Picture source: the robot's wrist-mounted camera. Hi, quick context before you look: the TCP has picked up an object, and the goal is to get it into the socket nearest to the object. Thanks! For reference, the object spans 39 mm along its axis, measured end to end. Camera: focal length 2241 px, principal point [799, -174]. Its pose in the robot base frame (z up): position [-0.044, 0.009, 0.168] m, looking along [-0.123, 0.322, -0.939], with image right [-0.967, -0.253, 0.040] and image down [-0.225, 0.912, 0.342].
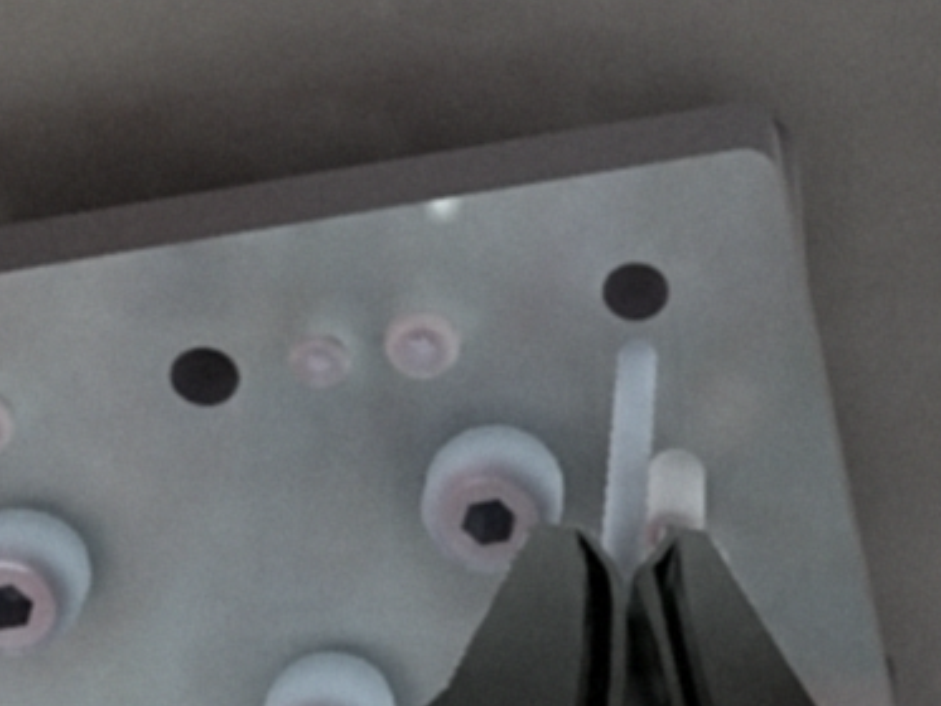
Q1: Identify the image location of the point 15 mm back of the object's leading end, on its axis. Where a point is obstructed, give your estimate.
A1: [630, 456]
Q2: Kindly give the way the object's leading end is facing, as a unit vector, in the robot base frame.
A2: [-0.01, -0.01, -1.00]
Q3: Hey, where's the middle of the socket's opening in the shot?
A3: [635, 291]
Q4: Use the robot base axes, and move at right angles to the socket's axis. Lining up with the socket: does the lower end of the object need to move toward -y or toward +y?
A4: -y
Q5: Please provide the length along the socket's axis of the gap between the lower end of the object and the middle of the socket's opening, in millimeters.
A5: 2
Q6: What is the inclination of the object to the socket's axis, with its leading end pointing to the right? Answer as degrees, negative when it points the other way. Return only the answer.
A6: 1
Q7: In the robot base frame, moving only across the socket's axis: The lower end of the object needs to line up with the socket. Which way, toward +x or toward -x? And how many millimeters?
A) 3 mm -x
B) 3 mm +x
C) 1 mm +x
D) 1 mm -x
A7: C
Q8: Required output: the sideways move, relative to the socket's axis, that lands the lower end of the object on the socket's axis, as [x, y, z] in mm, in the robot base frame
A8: [1.3, -4.7, 0.0]
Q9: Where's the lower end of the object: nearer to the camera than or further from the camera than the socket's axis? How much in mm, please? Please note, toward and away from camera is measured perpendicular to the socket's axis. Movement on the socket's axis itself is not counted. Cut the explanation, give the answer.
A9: 5 mm further
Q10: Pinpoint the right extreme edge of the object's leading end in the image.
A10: [657, 353]
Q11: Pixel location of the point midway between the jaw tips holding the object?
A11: [616, 622]
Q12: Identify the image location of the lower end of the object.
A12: [637, 352]
